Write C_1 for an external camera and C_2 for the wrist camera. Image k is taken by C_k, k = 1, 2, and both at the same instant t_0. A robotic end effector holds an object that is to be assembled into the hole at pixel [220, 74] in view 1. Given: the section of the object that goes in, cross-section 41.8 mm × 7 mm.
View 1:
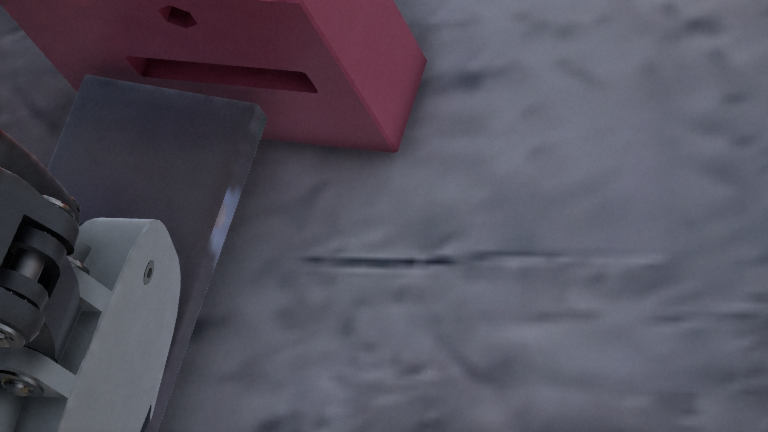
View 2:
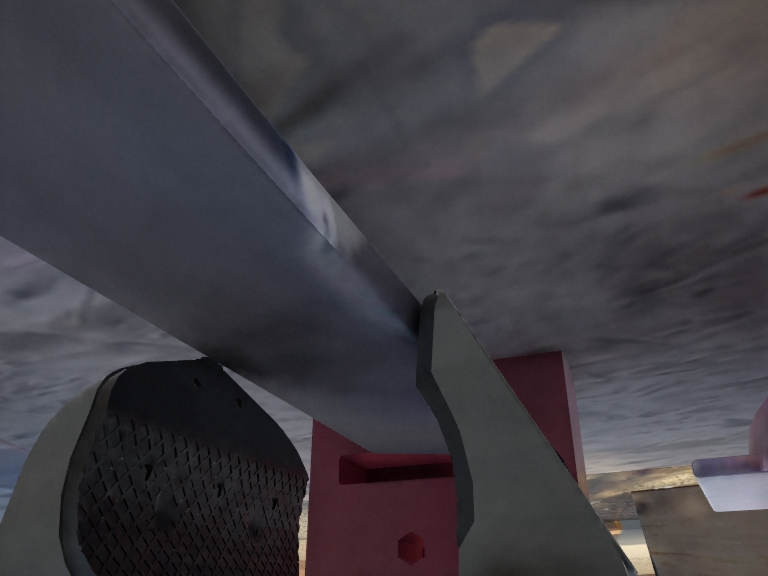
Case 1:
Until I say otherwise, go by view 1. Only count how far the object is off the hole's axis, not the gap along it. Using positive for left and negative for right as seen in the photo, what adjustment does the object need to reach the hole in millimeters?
-7.2 mm
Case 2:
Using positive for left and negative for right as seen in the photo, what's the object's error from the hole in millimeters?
+7.2 mm
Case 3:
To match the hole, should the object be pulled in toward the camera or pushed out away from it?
Pulled in
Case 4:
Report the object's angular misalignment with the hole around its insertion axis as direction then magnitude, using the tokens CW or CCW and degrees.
CW 5
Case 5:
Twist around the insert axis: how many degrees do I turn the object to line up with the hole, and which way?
5°, counterclockwise
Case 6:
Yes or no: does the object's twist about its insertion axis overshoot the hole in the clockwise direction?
Yes
